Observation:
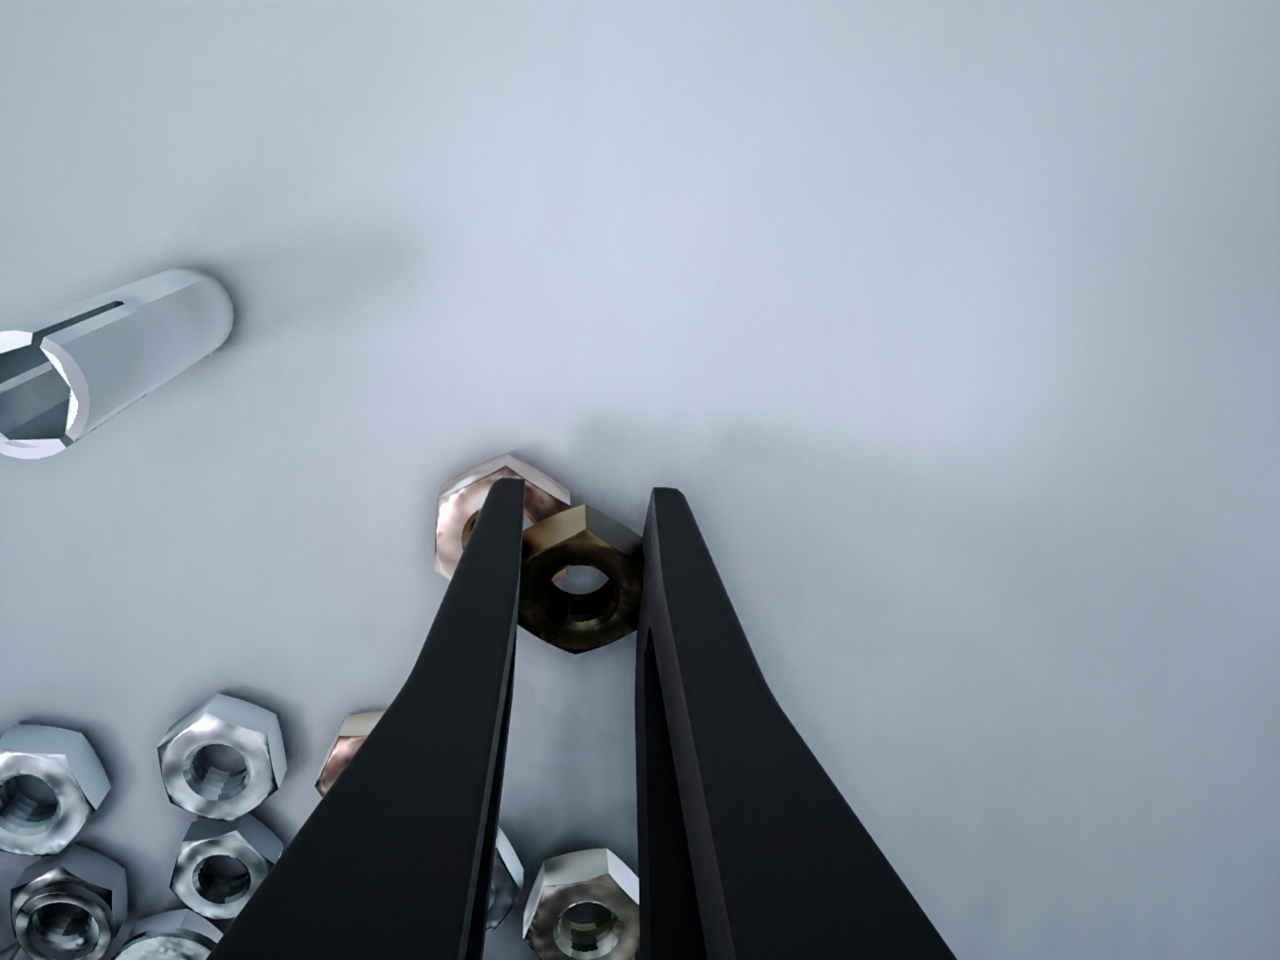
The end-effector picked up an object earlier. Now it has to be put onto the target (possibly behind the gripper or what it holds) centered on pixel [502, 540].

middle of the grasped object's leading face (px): [579, 563]
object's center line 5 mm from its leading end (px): [580, 586]
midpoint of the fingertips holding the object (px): [585, 513]
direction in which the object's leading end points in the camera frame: [-0.05, -0.46, 0.88]
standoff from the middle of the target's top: 2.5 mm
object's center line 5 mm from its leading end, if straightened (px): [581, 578]
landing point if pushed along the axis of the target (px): [579, 556]
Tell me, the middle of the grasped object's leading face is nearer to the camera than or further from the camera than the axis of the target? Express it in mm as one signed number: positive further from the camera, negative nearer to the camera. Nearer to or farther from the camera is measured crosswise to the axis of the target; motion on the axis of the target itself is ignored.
2.1
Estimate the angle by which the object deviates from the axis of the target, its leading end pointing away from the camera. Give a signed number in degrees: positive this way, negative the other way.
-11.5
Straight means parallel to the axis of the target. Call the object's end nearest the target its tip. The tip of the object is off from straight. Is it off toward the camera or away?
toward
